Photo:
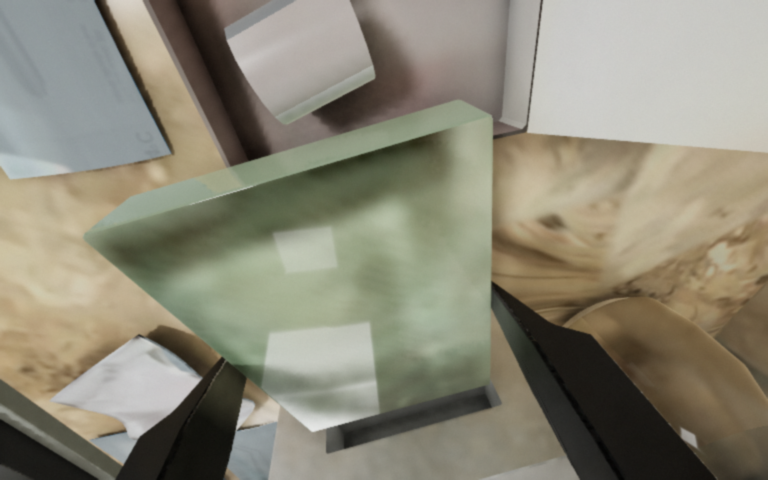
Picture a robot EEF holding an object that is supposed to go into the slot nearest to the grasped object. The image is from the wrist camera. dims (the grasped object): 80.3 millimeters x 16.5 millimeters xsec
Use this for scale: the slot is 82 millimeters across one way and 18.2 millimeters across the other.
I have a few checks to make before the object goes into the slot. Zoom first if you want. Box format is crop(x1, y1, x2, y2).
crop(130, 20, 590, 480)
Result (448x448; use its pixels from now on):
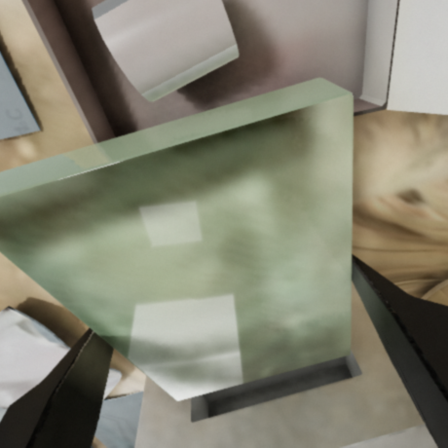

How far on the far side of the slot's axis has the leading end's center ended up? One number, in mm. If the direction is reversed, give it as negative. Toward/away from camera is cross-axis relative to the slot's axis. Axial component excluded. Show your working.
Leading end at [260, 360], slot at [272, 378]
Gap along the axis ≈ 13.6 mm
Pushed straight in, it lands at [265, 373]
Its miss has a component of 6.9 px to the far side
Scale that way ≈ 2.14 px/mm
Offset = 6.9 / 2.14 = 3.2 mm
=> +3.2

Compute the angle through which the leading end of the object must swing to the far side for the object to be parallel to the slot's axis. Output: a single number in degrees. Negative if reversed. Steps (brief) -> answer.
If it were straight, the object would be seen about 28° from end-on
It's seen about 25° from end-on
Its rear end leans 28 - 25 = 3° to the near side, so its leading end points to the far side
=> -3

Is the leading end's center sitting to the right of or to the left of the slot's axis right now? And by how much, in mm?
Left, 2.3 mm

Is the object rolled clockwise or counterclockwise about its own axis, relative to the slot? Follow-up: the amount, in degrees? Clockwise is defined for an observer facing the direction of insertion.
Clockwise, 1 degree
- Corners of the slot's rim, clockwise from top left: [191, 381], [345, 337], [363, 374], [190, 423]
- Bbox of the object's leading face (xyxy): [176, 321, 351, 402]
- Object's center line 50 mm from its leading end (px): [231, 299]
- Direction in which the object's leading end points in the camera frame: [0.23, 0.76, 0.61]
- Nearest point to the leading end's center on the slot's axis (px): [267, 364]
